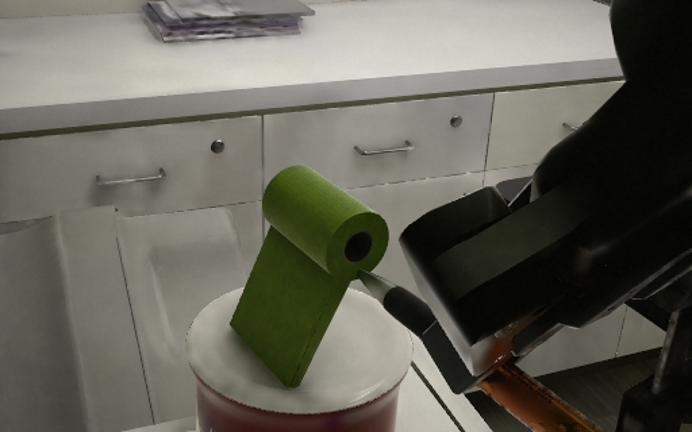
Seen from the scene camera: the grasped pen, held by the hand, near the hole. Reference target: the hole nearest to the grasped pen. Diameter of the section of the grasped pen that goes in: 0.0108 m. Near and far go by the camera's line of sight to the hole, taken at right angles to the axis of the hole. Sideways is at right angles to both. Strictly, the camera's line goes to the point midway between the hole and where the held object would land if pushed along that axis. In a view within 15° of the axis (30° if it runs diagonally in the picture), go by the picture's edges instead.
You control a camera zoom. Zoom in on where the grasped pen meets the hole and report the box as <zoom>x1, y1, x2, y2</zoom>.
<zoom>310, 200, 450, 340</zoom>
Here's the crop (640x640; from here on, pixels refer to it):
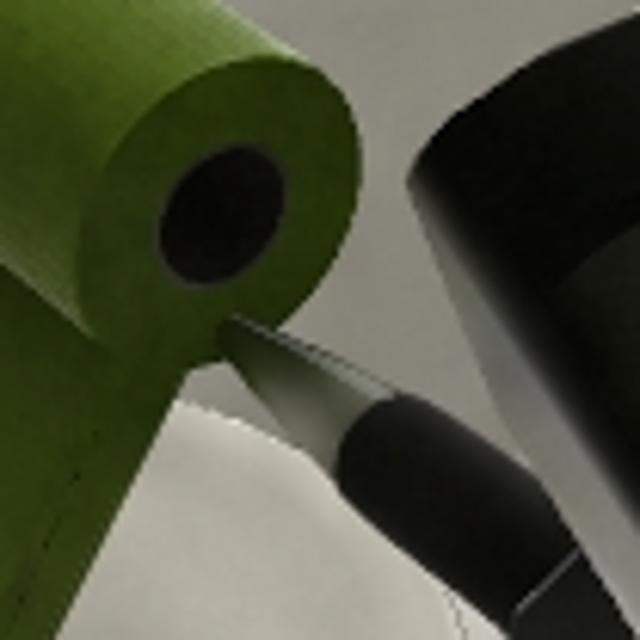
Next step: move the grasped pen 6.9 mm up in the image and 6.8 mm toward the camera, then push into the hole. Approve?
No. Tilt the grasped pen's back end 4° toward the camera, pivoting on its leading end. Then make that move, and push it straight in.
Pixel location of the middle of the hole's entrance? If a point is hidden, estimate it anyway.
(222, 216)
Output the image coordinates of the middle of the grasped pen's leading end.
(229, 331)
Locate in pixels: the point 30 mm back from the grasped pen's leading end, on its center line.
(475, 518)
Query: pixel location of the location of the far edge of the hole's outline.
(263, 248)
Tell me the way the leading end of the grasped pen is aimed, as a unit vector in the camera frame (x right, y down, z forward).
[-0.60, -0.42, 0.69]
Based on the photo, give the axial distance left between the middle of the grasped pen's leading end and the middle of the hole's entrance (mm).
1.7 mm
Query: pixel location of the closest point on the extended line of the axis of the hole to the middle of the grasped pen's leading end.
(234, 225)
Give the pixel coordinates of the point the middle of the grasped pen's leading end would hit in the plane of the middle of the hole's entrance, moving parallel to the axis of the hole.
(217, 321)
